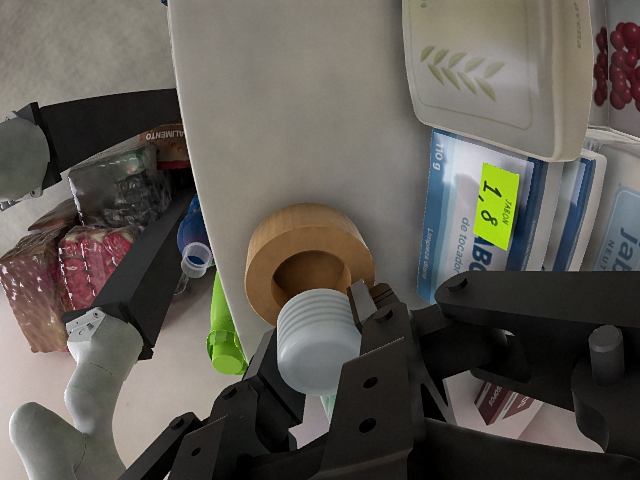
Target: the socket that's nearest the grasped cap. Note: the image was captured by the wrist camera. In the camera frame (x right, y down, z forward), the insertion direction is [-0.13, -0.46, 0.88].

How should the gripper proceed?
Tilt the grasped cap's rear end 7° farther from the camera, pivoting on its leading end. Move the grasped cap 7.0 mm closer to the camera. Then slide it straight in.

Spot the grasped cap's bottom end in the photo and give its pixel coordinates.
(319, 324)

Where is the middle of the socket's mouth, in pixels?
(311, 285)

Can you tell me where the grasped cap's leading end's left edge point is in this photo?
(277, 332)

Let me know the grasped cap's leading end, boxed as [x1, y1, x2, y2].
[277, 288, 360, 356]

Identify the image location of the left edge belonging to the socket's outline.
(271, 293)

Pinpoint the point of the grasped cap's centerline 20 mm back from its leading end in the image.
(325, 362)

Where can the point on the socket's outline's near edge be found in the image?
(304, 250)

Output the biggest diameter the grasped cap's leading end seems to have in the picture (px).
84 px

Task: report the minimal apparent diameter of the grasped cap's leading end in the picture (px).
67 px

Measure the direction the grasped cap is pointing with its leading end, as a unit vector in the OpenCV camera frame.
[-0.10, -0.36, 0.93]

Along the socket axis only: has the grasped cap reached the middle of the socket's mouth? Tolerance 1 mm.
No

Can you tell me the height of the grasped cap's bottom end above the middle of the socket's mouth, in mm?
14.6 mm

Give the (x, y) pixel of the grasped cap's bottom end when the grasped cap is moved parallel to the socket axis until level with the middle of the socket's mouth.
(314, 300)

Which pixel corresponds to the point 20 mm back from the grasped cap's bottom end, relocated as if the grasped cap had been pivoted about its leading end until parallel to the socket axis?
(327, 367)

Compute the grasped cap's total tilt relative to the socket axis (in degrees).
7°
